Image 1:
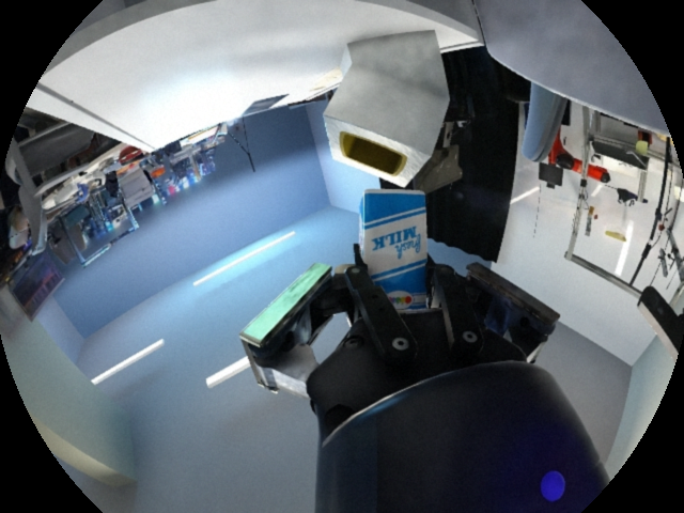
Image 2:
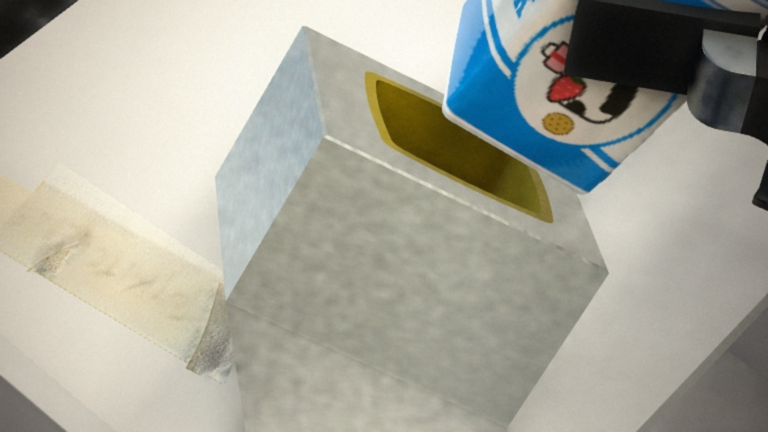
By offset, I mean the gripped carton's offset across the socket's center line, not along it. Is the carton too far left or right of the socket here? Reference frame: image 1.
right

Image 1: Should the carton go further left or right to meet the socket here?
left

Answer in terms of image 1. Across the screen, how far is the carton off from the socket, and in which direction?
22.2 mm to the right

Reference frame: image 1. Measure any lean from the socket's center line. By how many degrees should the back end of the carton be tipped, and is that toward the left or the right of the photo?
23°, toward the left.

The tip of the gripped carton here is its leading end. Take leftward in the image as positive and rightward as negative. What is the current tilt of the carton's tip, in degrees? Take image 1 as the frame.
23°

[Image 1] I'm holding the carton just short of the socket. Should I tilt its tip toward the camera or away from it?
Toward the camera.

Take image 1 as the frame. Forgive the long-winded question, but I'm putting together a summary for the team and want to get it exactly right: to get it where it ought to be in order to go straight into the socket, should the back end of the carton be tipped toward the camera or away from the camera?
Away
